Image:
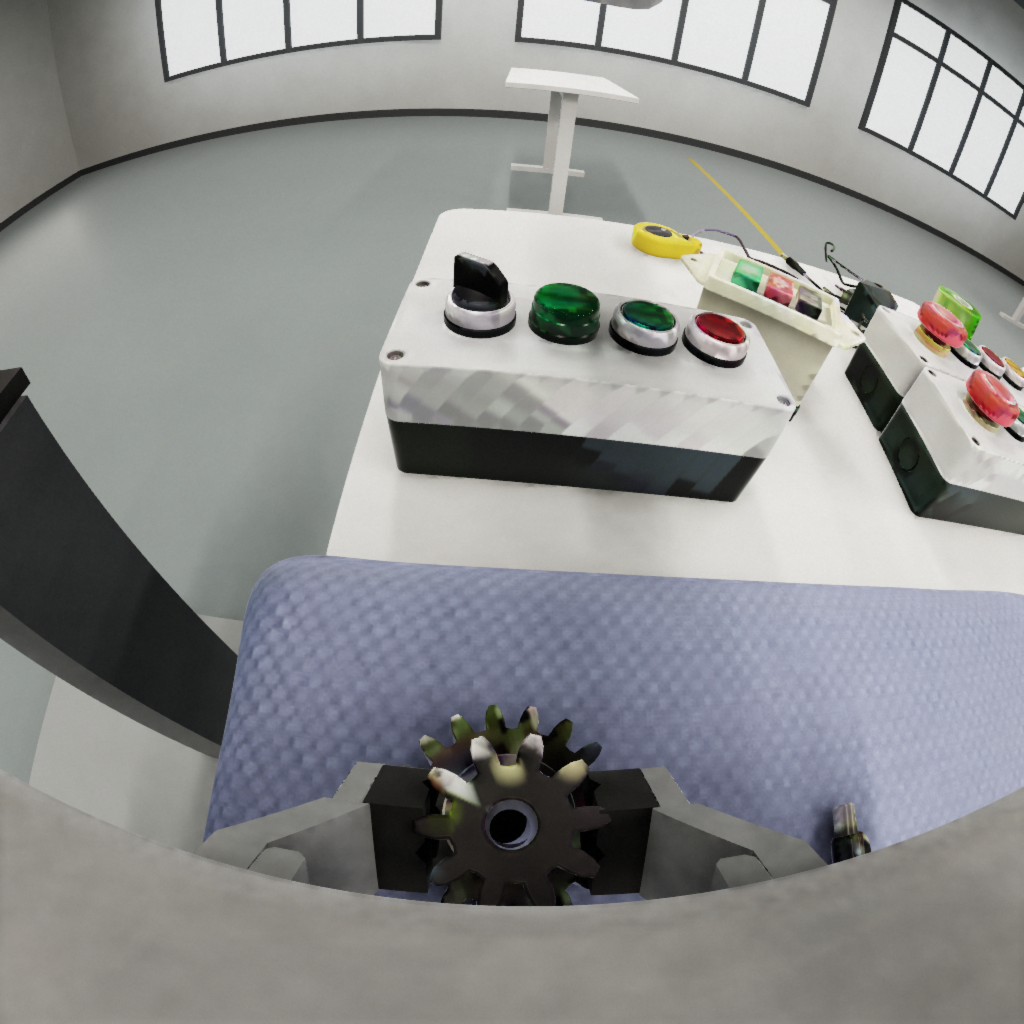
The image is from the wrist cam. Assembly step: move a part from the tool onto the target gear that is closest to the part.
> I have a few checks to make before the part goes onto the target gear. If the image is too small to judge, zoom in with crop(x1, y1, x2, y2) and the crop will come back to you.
crop(350, 714, 660, 1024)
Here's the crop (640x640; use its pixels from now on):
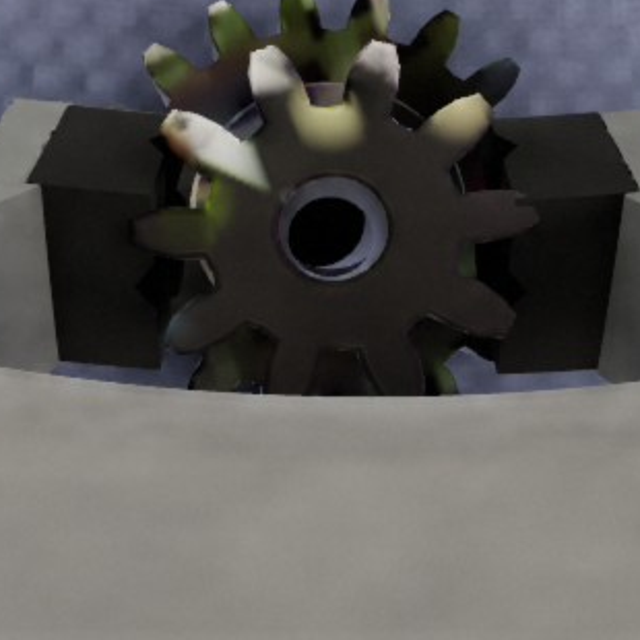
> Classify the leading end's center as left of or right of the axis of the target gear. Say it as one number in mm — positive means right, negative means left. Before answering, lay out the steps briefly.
Leading end at (330, 236), target gear at (330, 211)
Gap along the axis ≈ 3.2 mm
Pushed straight on, it lands at (327, 237)
Its miss has a component of 2.8 px left
Scale that way ≈ 10.3 px/mm
Offset = 2.8 / 10.3 = 0.3 mm
So: -0.3
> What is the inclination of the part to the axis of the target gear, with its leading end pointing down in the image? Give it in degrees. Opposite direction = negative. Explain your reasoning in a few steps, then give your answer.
Leading end at (330, 236)
20 mm back along its center line: (332, 230)
If it were straight, that would be at (348, 231)
The difference has a component of 1.5 px up in the image
At about 12.33 px/mm, that's 1.5 / 12.33 = 0.1 mm
Its rear end leans asin(0.1 / 20) = 0° that way
So: 0
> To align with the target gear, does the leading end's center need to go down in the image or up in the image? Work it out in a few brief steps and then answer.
Leading end at (330, 236), target gear at (330, 211)
Gap along the axis ≈ 3.2 mm
Pushed straight on, it lands at (327, 237)
Its miss has a component of 26.3 px down in the image
Scale that way ≈ 9.7 px/mm
Offset = 26.3 / 9.7 = 2.7 mm
So: Up
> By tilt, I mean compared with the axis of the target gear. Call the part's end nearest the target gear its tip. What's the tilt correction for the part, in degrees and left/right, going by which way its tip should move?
4° left
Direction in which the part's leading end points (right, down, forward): [-0.01, 0.60, 0.80]
